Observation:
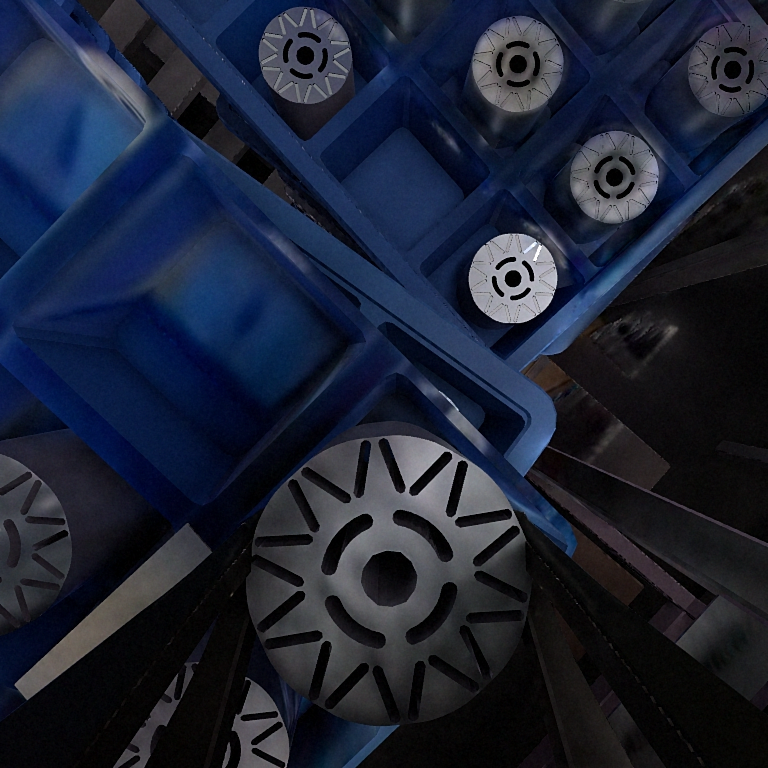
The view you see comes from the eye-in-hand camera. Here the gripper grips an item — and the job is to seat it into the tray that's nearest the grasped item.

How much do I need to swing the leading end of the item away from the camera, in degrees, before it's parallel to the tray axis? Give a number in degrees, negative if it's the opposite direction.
-4
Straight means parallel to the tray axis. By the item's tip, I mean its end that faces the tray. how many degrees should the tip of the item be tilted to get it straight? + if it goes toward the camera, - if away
+4°
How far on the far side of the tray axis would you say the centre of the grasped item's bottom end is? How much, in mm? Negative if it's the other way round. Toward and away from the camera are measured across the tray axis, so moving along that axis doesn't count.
-15.0
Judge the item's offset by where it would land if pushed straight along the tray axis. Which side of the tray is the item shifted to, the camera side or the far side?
The camera side, 15.0 mm.
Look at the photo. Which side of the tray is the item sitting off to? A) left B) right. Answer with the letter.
A
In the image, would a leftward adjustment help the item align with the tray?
No
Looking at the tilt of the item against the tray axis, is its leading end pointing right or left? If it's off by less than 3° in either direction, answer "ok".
ok
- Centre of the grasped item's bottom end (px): [387, 515]
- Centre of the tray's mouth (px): [402, 540]
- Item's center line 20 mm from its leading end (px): [388, 539]
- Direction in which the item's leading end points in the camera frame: [0.00, 0.03, 1.00]
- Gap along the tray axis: 7.0 mm
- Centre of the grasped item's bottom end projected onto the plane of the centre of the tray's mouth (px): [386, 507]
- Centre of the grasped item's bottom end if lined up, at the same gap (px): [403, 550]
